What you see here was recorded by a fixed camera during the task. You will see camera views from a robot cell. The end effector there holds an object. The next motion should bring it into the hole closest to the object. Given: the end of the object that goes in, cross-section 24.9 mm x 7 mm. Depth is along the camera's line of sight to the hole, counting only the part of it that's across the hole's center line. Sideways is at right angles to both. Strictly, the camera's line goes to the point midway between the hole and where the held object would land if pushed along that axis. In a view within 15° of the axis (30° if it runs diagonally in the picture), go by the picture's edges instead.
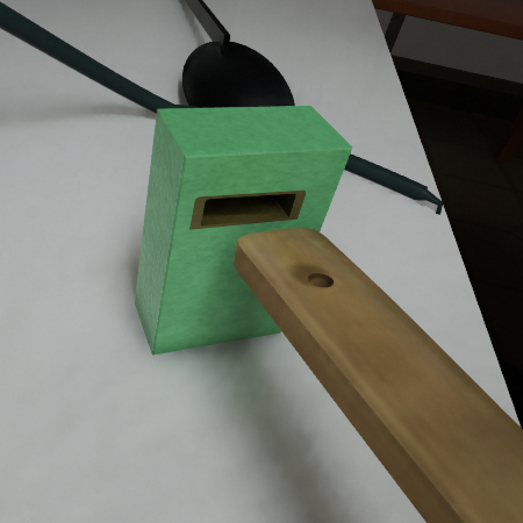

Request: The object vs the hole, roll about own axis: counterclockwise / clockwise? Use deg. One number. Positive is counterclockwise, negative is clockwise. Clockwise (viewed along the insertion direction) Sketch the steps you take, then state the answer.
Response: Across its leading end, its midline runs from x=234, y=245 to x=305, y=234
Matched to the hole, that would run from x=234, y=244 to x=305, y=235
So it's rolled about 1° counterclockwise
Answer: 1

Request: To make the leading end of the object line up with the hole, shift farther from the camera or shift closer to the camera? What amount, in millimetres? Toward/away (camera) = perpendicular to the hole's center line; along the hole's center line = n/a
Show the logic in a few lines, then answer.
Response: Leading end at x=270, y=239, hole at x=249, y=208
Gap along the axis ≈ 9.0 mm
Pushed straight in, it lands at x=256, y=218
Its miss has a component of 12.3 px farther from the camera
Scale that way ≈ 2.56 px/mm
Offset = 12.3 / 2.56 = 4.8 mm
Answer: 4.8 mm closer

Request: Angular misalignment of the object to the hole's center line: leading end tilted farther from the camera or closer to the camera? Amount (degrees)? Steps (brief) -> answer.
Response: If it were straight, the object would be seen about 50° from end-on
It's seen about 45° from end-on
Its tail end leans 50 - 45 = 5° closer to the camera, so its leading end points farther from the camera
Answer: 5 deg farther

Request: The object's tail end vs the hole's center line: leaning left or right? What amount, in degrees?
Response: 6 deg right
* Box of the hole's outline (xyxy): [200, 192, 297, 226]
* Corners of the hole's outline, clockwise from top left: x=205, y=199, x=297, y=192, x=289, y=217, x=200, y=226
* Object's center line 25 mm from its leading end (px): x=323, y=298
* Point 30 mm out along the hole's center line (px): x=301, y=287
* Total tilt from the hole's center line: 8 deg
